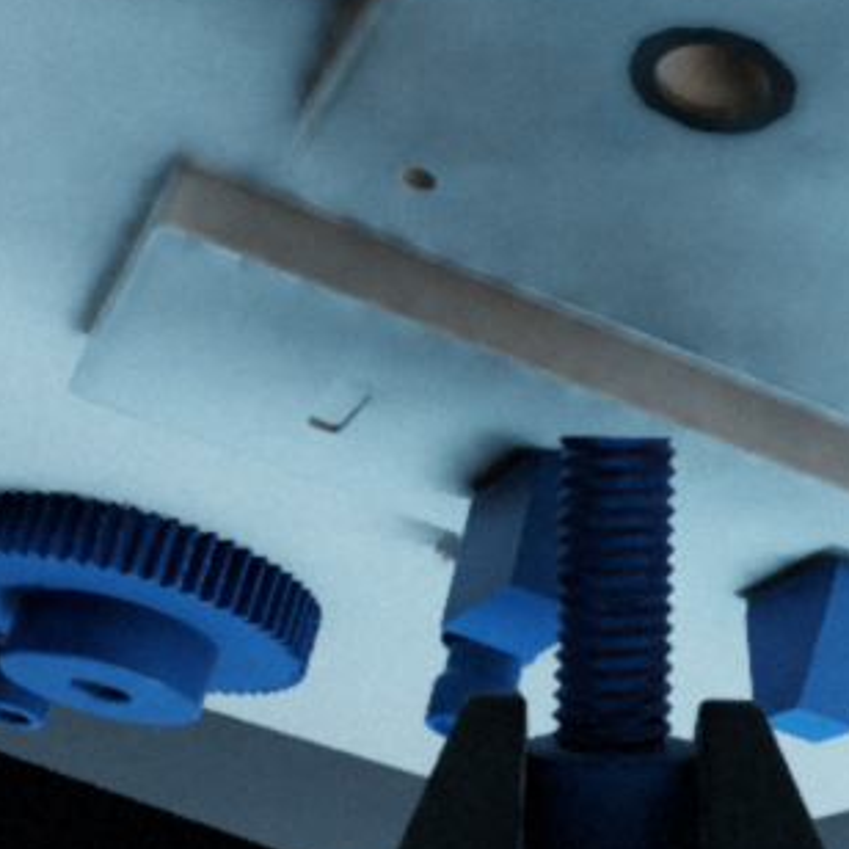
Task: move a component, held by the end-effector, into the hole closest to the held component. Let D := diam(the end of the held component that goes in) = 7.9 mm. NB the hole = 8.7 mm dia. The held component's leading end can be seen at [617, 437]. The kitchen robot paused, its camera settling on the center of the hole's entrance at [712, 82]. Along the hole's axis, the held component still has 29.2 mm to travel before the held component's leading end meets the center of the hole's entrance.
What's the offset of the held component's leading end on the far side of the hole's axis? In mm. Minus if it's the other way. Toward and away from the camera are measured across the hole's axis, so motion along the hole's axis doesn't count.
+2.2
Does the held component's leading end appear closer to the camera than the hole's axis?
no
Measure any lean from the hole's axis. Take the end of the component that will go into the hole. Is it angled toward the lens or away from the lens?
Toward the lens
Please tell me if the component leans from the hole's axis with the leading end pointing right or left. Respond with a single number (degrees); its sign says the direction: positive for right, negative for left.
-10
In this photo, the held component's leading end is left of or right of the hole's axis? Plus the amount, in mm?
left, 1.8 mm
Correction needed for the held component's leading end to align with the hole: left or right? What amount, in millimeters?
right, 1.8 mm
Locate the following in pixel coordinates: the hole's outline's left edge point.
[654, 71]
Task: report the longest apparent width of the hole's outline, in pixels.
115 px
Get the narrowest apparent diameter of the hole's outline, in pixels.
71 px
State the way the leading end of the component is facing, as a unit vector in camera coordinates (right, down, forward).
[0.02, -0.99, 0.15]
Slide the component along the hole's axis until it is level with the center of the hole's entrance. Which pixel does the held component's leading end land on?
[685, 95]
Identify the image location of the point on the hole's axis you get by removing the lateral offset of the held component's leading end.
[646, 428]
